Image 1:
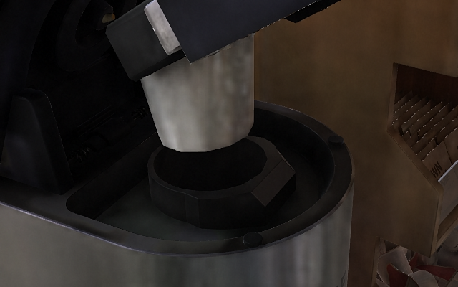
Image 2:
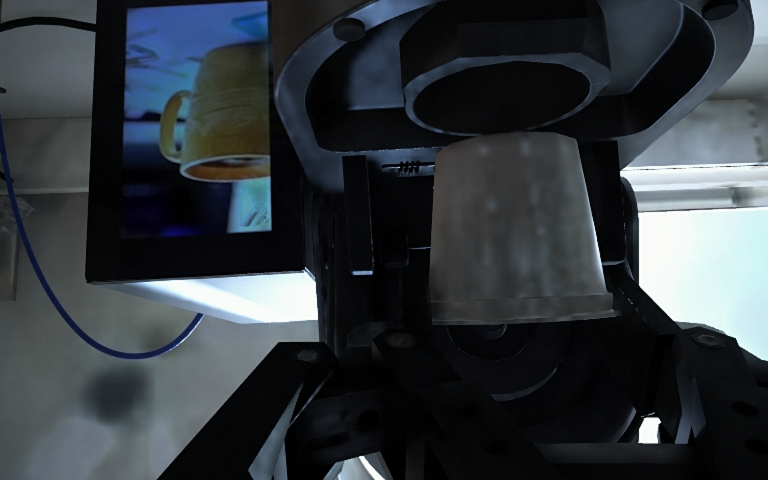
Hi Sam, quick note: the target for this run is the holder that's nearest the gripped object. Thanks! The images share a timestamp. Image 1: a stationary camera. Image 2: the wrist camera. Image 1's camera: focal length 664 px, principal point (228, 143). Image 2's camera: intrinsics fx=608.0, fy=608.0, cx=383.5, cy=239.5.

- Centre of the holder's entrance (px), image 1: (210, 160)
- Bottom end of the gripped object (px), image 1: (206, 132)
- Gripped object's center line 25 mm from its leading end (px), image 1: (197, 72)
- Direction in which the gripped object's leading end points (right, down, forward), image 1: [0.13, 0.89, 0.44]
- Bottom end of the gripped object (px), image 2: (505, 148)
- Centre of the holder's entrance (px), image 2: (499, 100)
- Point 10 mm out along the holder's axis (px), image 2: (503, 136)
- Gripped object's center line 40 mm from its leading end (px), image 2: (515, 301)
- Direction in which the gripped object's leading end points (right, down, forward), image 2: [-0.05, -0.99, 0.09]
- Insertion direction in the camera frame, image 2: [-0.06, -0.98, 0.20]
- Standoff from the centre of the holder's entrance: 13.3 mm
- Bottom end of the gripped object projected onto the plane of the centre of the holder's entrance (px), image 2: (500, 102)
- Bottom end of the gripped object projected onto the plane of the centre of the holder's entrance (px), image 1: (208, 160)

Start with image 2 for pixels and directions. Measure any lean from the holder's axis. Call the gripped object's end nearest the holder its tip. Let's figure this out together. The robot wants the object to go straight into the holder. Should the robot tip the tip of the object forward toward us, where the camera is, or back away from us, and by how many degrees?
Back away from us, 6.2 degrees.

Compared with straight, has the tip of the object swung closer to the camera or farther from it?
closer

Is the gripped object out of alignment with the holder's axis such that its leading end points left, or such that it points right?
Right

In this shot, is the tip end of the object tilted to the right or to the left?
It's tilted to the right.
